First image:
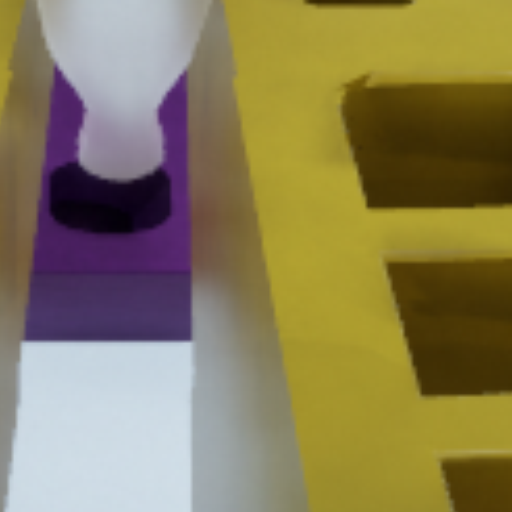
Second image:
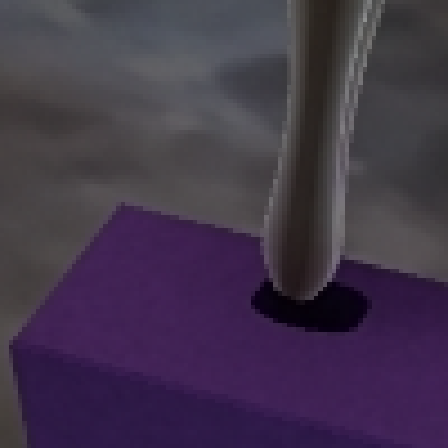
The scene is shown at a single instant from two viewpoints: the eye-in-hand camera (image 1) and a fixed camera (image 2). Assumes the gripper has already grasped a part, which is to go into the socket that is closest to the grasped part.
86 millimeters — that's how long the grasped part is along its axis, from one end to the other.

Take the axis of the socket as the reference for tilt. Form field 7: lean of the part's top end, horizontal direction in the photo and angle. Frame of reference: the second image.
Right, 10°
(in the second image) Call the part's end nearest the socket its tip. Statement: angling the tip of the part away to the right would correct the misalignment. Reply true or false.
true
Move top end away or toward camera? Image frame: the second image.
away
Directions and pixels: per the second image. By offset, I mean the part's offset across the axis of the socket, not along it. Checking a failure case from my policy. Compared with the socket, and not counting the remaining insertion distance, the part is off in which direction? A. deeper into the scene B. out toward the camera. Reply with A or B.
B
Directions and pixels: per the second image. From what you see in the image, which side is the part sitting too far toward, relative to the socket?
The left
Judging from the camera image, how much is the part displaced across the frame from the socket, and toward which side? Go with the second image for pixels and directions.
1 mm toward the left
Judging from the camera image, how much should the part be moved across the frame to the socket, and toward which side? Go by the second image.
1 mm toward the right
